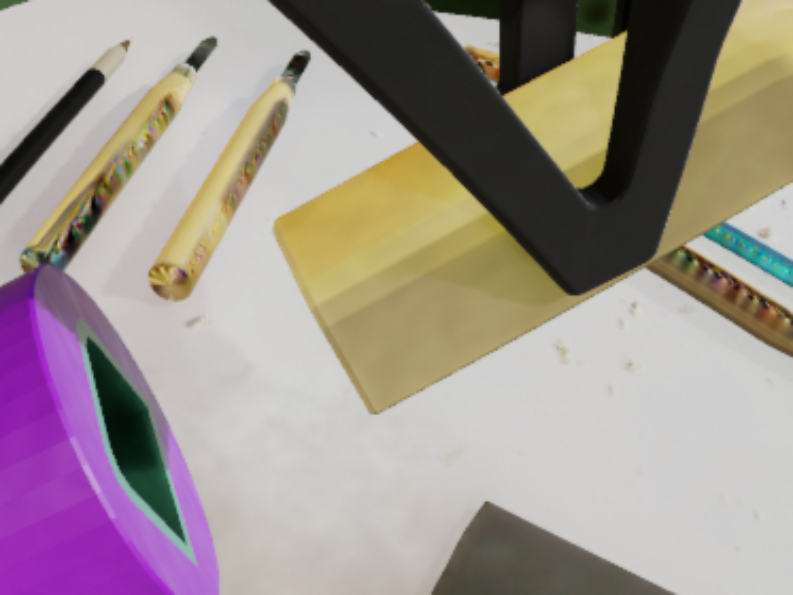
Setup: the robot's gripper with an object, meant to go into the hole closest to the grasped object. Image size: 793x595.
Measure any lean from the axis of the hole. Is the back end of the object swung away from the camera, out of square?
No

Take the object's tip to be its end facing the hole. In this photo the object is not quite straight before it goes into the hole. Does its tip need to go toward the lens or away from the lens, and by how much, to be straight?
Toward the lens, 2°

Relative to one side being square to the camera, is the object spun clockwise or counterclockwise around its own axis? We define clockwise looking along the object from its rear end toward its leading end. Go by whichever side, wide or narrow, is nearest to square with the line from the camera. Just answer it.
Counterclockwise

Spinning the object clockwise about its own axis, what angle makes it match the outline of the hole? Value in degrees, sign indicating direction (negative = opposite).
-13
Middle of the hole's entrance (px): (133, 435)
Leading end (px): (315, 311)
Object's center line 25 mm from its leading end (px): (467, 229)
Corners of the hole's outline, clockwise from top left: (81, 325), (147, 406), (187, 545), (116, 472)
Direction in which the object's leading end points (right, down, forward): [-0.87, 0.47, 0.15]
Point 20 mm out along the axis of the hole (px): (255, 376)
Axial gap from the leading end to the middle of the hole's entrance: 3.2 cm
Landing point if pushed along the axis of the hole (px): (120, 407)
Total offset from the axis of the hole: 0.5 cm
